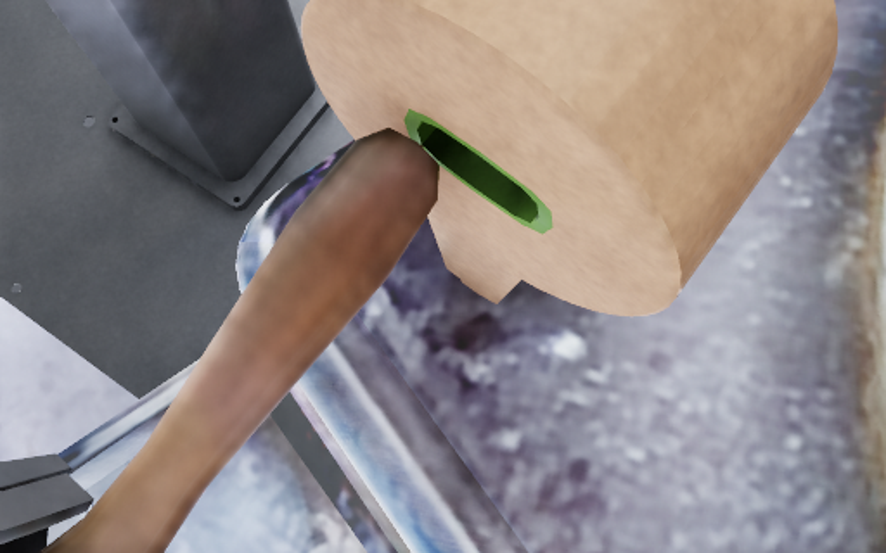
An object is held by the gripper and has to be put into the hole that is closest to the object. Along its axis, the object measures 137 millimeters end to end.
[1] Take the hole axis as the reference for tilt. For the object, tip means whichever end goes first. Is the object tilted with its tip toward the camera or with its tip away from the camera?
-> It's tilted 16° with its tip toward the camera.
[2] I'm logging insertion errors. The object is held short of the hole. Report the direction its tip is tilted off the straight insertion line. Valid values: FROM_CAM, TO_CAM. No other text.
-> TO_CAM
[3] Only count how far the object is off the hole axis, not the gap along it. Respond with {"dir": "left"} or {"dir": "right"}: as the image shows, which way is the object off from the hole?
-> {"dir": "left"}
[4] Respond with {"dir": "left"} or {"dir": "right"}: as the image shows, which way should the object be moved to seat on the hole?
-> {"dir": "right"}
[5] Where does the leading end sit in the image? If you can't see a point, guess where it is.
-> [417, 141]
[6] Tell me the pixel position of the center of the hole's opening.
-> [477, 173]
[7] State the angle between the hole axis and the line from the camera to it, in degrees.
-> 70
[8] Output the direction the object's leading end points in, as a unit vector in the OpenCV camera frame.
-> [0.60, -0.80, -0.04]
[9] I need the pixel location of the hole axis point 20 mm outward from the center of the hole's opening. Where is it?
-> [404, 261]
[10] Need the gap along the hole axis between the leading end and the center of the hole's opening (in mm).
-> 2.1
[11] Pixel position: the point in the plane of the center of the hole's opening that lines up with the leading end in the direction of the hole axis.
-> [425, 132]
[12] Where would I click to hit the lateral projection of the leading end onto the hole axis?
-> [469, 182]
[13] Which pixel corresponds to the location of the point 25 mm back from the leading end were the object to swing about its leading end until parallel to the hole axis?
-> [323, 252]
